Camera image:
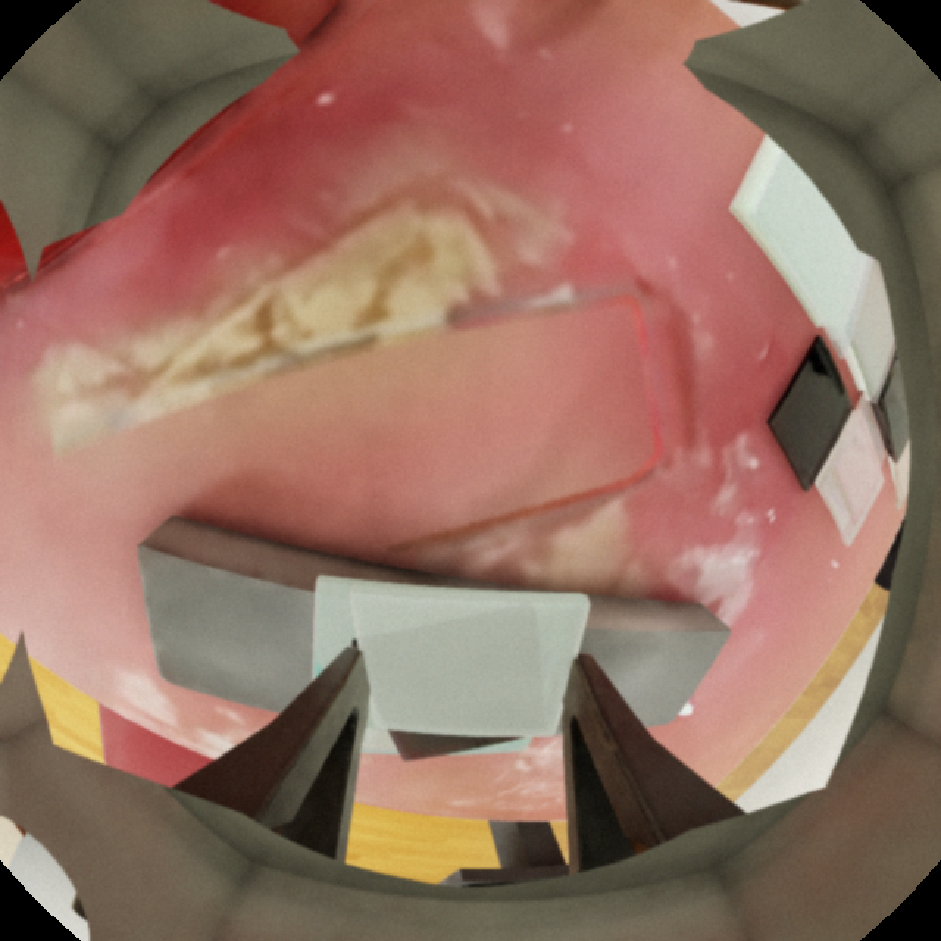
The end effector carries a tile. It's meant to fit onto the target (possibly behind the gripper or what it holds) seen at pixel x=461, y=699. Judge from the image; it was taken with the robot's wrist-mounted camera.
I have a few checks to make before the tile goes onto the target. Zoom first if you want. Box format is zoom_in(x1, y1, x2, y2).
zoom_in(130, 330, 690, 890)
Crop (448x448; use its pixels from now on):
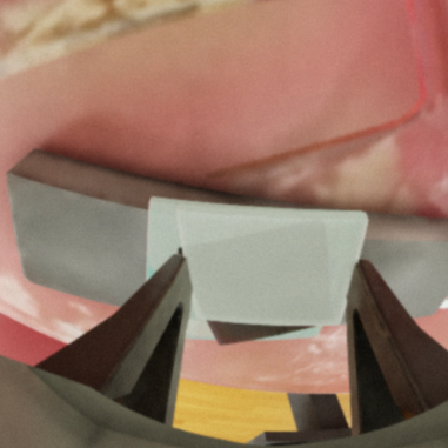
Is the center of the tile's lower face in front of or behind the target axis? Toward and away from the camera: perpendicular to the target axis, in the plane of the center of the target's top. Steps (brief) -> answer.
Leading end at [270, 273], target at [265, 295]
Gap along the axis ≈ 8.2 mm
Pushed straight on, it lands at [265, 257]
Its miss has a component of 37.2 px toward the viewer
Scale that way ≈ 1.97 px/mm
Offset = 37.2 / 1.97 = 18.9 mm
Answer: in front
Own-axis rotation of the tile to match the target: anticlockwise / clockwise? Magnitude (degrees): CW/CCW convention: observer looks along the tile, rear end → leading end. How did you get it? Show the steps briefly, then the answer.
Across its leading end, its midline runs from [188, 267] to [351, 274]
Matched to the target, that would run from [191, 276] to [352, 265]
So it's rolled about 10° clockwise
Answer: 10 degrees anticlockwise
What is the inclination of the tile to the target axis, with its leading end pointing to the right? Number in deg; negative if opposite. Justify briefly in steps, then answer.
Leading end at [270, 273]
10 mm back along its center line: [268, 298]
If it were straight, that would be at [276, 296]
The difference has a component of 7.8 px to the left
At about 3.43 px/mm, that's 7.8 / 3.43 = 2.3 mm
Its rear end leans asin(2.3 / 10) = 13° that way, so its leading end points to the right
Answer: 13
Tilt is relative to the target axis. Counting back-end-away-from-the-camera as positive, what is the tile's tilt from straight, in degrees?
3 degrees
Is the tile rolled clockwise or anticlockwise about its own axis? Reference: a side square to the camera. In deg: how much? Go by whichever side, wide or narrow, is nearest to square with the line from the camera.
1 degree anticlockwise
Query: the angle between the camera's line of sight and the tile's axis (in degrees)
49
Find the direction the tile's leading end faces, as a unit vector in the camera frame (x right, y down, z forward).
[0.03, -0.36, 0.93]
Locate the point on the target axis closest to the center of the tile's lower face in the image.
[269, 312]
